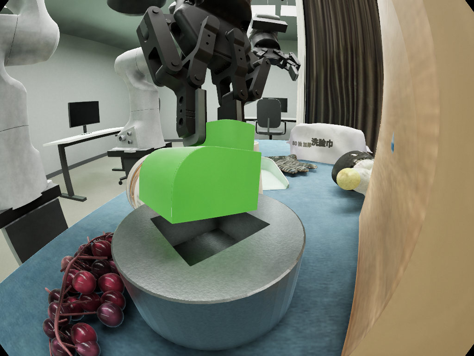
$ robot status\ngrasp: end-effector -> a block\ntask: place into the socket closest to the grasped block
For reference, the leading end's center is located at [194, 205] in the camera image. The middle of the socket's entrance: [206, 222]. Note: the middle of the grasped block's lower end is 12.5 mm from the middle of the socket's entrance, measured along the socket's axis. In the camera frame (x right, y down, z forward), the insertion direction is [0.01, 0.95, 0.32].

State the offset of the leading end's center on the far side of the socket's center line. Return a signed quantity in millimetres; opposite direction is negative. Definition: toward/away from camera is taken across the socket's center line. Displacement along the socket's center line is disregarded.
+4.1
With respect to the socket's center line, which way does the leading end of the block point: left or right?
Left
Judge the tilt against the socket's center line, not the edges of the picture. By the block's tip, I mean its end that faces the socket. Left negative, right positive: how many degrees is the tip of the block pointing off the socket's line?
-7.2°
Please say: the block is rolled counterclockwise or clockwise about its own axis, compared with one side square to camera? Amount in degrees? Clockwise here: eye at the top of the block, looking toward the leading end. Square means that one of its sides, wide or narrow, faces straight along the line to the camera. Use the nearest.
31.3° counterclockwise
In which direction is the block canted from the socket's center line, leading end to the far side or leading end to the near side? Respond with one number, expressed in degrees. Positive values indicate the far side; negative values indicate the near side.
-12.7
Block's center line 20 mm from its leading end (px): [195, 175]
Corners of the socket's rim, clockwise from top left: [149, 218], [216, 196], [270, 224], [190, 266]
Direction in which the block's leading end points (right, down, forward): [-0.07, 0.99, 0.09]
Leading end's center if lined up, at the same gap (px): [205, 206]
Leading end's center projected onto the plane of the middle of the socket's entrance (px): [195, 220]
